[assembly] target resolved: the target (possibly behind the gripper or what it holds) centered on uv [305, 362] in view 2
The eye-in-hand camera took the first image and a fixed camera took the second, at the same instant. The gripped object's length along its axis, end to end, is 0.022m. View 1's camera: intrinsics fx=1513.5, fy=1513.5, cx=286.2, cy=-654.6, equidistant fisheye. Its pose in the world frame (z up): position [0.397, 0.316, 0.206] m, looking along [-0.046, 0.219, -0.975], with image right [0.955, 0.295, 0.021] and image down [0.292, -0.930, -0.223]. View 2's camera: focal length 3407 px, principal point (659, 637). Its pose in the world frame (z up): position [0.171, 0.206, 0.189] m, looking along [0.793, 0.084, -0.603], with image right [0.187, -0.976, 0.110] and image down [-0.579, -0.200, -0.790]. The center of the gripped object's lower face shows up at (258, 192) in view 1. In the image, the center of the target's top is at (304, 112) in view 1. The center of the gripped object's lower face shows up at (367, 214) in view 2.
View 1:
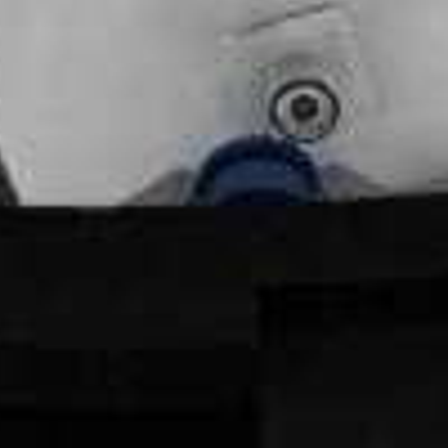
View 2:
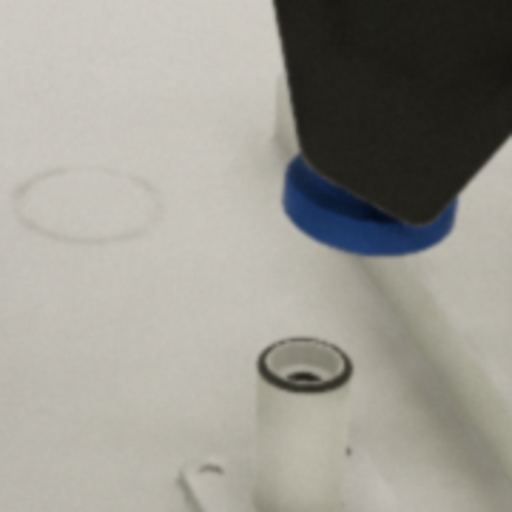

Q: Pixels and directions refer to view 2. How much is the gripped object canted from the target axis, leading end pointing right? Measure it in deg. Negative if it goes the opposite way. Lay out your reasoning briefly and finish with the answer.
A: Leading end at (367, 214)
10 mm back along its center line: (381, 108)
If it were straight, that would be at (375, 109)
The difference has a component of 6.2 px right
At about 12.2 px/mm, that's 6.2 / 12.2 = 0.5 mm
Its tail end leans asin(0.5 / 10) = 3° that way, so its leading end points left
Final answer: -3

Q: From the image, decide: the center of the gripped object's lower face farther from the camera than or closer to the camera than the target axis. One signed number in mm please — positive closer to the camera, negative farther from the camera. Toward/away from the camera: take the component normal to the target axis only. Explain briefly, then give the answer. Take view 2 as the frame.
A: View 2: leading end at (367, 214), target at (305, 362)
View 1: leading end at (258, 192), target at (304, 112)
Let g be the gap along the axis, d the offset away from view 2's camera, and s the offset to the right in view 2
s ≈ 4.6 mm
In view 2 it looks 12.7 mm out along the axis: 0.84 g + 0.55 d = 12.7
In view 1 it looks -6.1 mm across the axis (right is positive): 0.98 d - 0.18 s = -6.1
Solving: g = 18.6 mm, d = -5.4 mm
Final answer: 5.4
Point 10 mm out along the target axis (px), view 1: (307, 135)
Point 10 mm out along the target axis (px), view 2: (310, 265)
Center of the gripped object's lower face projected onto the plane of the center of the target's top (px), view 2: (355, 398)
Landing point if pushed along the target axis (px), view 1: (258, 144)

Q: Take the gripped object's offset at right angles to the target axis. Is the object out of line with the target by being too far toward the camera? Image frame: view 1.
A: No

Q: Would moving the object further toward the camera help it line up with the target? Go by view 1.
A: Yes
